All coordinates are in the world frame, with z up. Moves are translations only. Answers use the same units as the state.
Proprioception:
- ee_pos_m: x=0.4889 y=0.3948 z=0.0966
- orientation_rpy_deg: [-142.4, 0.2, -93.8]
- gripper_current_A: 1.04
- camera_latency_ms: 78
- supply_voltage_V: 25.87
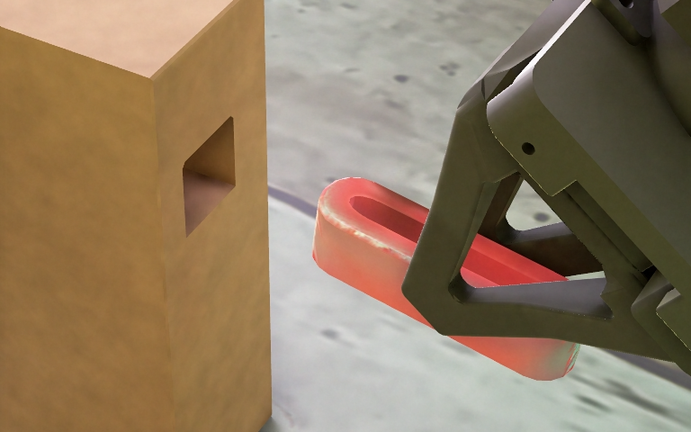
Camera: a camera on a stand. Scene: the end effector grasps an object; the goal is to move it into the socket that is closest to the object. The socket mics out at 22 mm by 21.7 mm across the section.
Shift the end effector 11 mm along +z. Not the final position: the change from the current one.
x=0.0000 y=0.0000 z=0.0110
